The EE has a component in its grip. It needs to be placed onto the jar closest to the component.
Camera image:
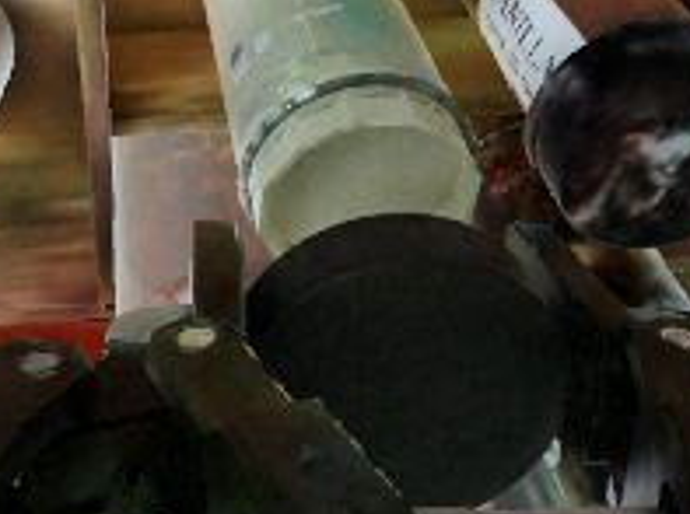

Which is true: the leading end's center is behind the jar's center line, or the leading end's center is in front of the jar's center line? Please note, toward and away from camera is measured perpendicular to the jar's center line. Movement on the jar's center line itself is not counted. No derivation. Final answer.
In front
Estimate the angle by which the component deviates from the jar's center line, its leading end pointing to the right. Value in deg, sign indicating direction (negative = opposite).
0
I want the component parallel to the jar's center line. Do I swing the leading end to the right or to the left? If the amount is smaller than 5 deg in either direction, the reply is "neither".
neither
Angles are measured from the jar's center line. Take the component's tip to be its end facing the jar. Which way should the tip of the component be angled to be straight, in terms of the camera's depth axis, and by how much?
Toward the camera, 14°
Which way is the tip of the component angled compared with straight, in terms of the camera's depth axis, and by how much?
Away from the camera, 14°
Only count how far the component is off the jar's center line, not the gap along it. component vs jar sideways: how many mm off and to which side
5.1 mm, left
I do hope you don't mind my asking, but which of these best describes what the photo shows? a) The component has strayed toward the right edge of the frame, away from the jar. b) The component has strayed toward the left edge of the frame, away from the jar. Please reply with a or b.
b
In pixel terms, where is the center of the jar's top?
[369, 206]
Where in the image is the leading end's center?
[386, 350]
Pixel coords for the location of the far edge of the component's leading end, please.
[425, 464]
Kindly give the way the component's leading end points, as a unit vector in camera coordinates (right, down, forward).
[-0.06, -0.37, 0.93]
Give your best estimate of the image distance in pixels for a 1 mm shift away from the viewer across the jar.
3.6
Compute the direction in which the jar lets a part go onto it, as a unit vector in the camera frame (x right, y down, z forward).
[-0.13, -0.57, 0.81]
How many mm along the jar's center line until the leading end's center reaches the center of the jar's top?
37.9 mm
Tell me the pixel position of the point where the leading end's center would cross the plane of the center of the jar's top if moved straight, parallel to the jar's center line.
[334, 184]
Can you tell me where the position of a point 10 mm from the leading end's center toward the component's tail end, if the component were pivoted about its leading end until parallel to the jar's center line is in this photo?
[404, 406]
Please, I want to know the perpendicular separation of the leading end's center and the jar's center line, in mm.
9.9
